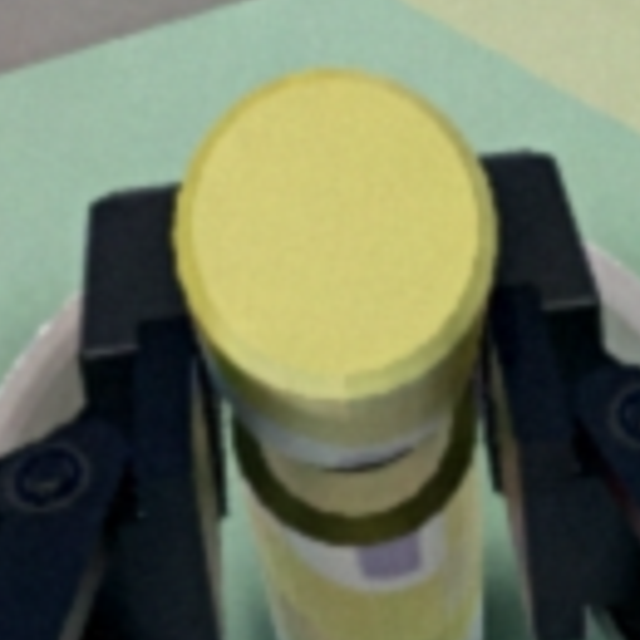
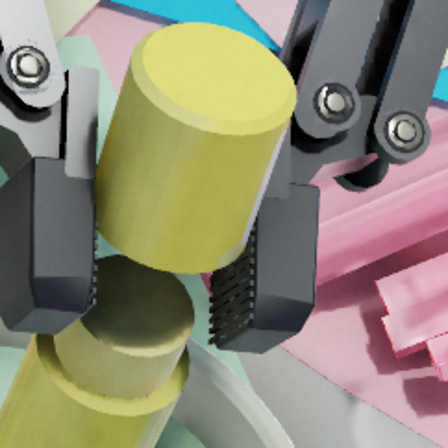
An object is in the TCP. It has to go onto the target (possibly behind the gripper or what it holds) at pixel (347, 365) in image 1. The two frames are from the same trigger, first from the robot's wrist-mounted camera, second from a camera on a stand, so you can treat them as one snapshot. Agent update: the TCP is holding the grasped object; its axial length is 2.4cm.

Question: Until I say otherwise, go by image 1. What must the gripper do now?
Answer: Tilt the object's upper end 10° further from the camera, pivoting on its leading end. Shift the object 2.2 mm further from the camera. Then push it straight on.
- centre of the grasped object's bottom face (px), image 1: (339, 312)
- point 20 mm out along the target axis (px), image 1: (333, 257)
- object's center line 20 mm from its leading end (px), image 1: (335, 238)
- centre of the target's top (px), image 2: (134, 305)
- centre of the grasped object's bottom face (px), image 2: (167, 216)
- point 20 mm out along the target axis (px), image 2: (178, 209)
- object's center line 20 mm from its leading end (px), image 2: (208, 96)
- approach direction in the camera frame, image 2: [-0.29, 0.62, 0.72]
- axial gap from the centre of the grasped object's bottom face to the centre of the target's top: 15.7 mm
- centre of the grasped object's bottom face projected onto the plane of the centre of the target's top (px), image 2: (133, 291)
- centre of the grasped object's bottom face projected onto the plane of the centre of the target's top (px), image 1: (349, 394)
